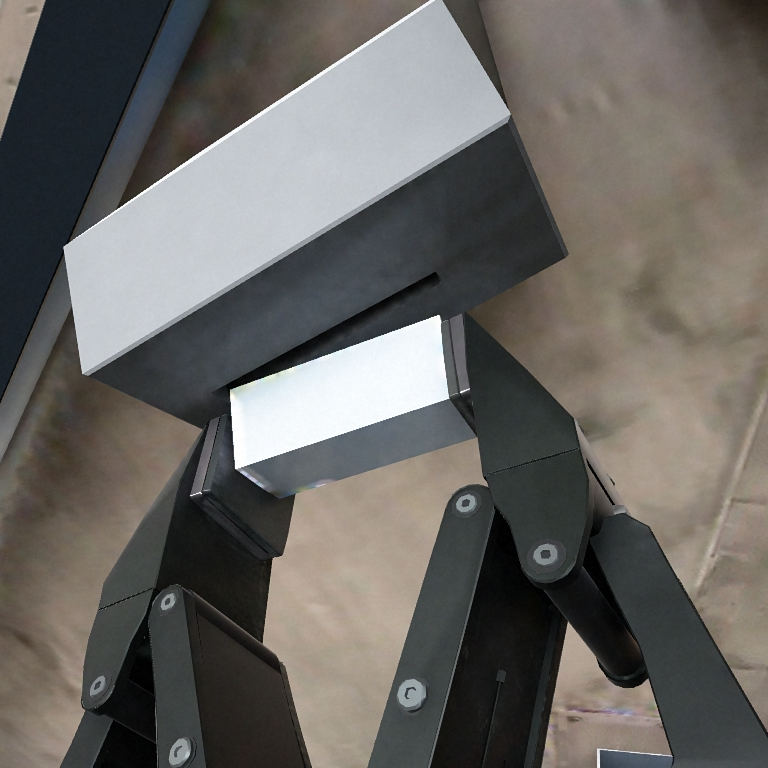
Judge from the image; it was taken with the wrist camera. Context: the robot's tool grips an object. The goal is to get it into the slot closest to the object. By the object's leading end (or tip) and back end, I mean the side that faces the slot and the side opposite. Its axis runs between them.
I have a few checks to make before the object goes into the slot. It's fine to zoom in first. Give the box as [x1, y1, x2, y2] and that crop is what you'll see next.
[60, 80, 500, 520]
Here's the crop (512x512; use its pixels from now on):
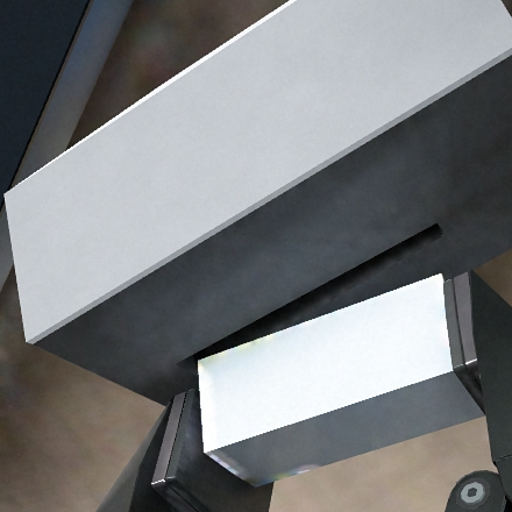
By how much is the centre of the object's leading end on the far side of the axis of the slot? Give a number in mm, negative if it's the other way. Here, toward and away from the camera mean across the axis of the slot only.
-1.5
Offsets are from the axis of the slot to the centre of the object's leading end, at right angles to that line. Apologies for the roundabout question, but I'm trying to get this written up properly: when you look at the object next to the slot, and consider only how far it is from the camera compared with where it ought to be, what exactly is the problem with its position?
It's too close to the camera
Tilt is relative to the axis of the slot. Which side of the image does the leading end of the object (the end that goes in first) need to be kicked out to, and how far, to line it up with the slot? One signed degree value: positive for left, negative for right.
11.2°
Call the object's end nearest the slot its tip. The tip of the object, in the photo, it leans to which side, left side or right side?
right
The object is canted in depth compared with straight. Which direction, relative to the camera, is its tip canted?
Away from the camera
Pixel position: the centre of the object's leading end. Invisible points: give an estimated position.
(314, 319)
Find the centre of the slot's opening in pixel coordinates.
(307, 300)
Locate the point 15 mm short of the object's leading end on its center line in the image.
(322, 395)
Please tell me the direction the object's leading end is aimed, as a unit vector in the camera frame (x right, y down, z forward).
[-0.12, -0.85, 0.51]
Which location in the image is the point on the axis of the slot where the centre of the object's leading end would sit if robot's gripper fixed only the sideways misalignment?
(315, 323)
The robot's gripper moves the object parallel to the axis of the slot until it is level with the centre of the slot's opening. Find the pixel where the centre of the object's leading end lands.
(306, 295)
